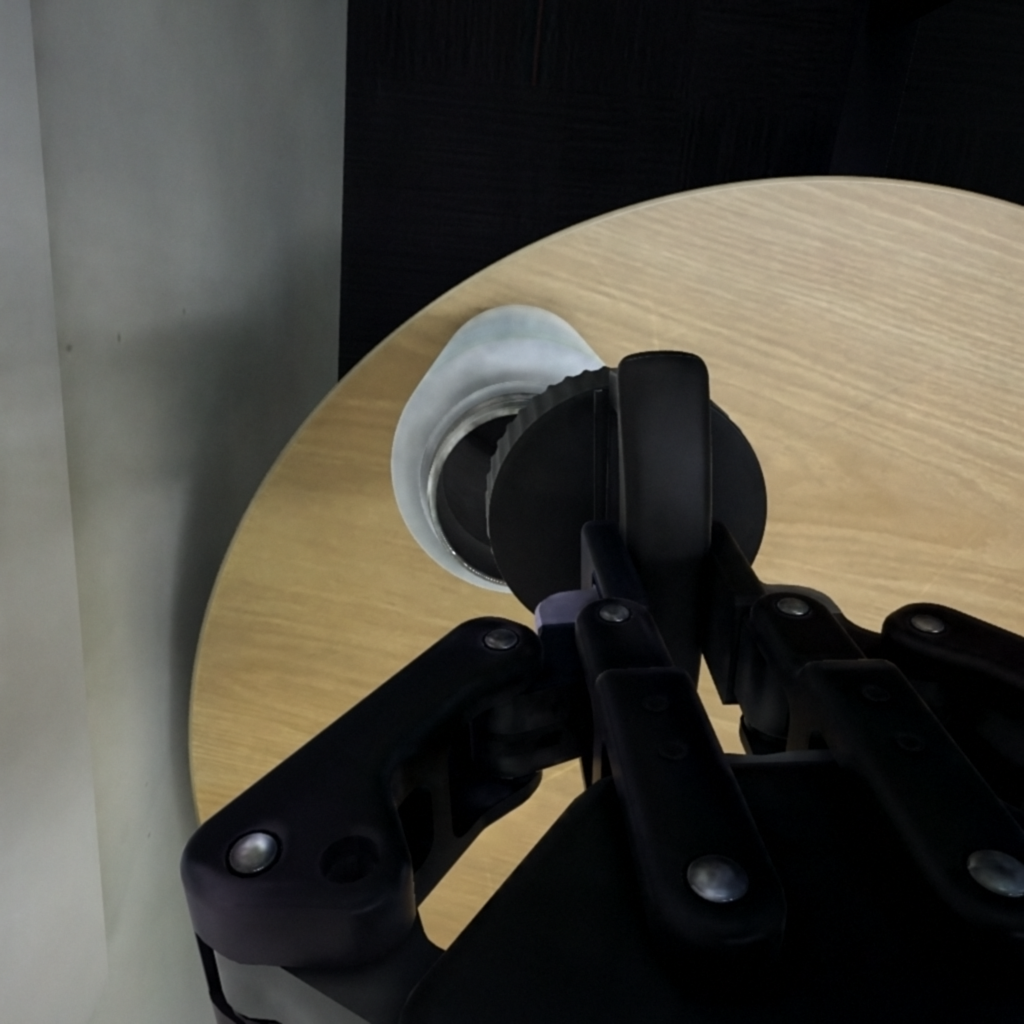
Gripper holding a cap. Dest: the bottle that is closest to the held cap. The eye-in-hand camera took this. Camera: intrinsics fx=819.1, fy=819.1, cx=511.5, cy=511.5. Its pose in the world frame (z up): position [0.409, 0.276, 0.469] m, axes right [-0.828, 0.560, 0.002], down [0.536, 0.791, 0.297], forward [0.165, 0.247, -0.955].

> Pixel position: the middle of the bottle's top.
x=522, y=501

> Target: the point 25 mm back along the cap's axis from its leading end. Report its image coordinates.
x=631, y=528

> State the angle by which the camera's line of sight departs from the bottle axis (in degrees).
16.6

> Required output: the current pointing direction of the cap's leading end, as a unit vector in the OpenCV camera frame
[-0.03, -0.35, 0.94]

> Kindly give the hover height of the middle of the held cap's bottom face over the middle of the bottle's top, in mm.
28.7

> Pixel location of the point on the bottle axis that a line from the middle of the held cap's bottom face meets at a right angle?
x=524, y=531

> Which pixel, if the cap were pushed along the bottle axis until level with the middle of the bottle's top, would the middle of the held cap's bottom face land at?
x=603, y=467

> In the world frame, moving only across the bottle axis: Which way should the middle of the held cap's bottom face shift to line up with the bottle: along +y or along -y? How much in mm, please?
4.6 mm -y

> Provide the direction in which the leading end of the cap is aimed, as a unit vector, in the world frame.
[-0.01, -0.07, -1.00]

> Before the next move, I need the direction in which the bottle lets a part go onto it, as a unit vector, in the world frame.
[0.00, 0.00, -1.00]

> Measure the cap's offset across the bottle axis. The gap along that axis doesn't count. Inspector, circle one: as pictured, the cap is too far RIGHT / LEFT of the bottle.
Right

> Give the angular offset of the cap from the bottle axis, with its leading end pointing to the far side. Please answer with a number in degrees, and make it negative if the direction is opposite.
-3.7

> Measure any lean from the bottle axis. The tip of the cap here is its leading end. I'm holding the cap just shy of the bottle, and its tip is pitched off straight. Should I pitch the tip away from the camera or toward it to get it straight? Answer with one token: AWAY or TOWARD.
AWAY

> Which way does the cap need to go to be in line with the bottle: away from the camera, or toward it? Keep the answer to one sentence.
It needs to go away from the camera.

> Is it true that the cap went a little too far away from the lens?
No

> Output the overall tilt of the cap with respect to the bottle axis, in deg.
3.8
